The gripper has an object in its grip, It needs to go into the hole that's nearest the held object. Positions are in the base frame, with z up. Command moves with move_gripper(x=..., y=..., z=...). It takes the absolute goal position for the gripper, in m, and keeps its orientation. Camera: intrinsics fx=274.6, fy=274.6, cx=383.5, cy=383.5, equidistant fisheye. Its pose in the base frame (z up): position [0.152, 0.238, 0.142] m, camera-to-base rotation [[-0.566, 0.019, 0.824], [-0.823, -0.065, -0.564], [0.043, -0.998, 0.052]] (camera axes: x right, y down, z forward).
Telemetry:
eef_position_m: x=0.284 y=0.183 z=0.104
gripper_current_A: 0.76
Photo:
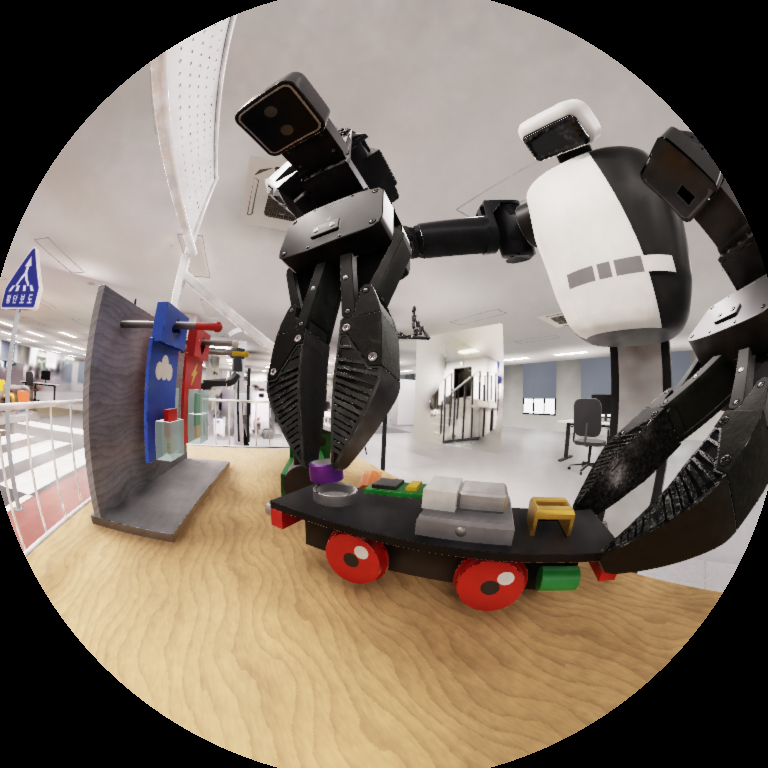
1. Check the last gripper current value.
0.76 A
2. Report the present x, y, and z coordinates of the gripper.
x=0.284 y=0.183 z=0.104
